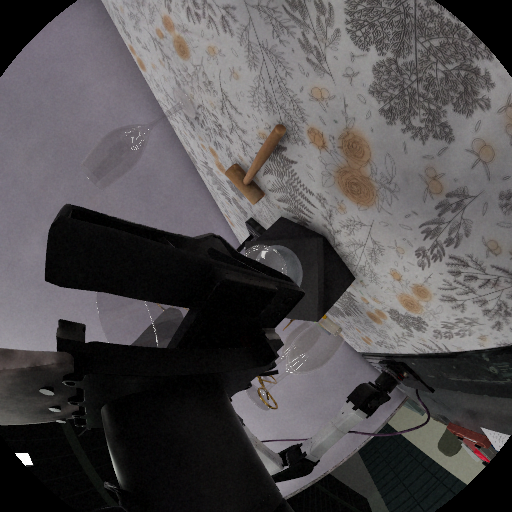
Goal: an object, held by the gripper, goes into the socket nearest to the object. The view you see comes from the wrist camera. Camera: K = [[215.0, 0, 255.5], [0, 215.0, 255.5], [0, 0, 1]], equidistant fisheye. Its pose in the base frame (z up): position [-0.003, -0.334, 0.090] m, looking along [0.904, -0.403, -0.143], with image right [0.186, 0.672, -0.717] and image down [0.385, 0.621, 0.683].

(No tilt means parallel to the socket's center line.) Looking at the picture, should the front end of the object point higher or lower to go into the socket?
lower
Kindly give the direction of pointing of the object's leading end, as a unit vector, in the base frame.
[0.87, -0.15, -0.47]
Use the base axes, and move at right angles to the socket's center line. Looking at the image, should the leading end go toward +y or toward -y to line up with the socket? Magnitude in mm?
3.9 mm +y
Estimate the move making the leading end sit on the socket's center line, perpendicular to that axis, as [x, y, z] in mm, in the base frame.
[3.4, 3.9, 5.3]
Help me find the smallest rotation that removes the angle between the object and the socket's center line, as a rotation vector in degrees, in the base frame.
[5, 4, 7]
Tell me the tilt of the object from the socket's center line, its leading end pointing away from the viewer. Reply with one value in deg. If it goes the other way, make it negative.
9
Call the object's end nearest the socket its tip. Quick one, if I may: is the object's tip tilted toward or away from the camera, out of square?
Away
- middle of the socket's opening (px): [276, 273]
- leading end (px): [261, 271]
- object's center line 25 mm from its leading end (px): [253, 274]
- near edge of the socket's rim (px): [297, 268]
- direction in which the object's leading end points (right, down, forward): [0.40, -0.09, 0.91]
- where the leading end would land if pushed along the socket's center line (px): [276, 268]
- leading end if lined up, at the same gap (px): [261, 276]
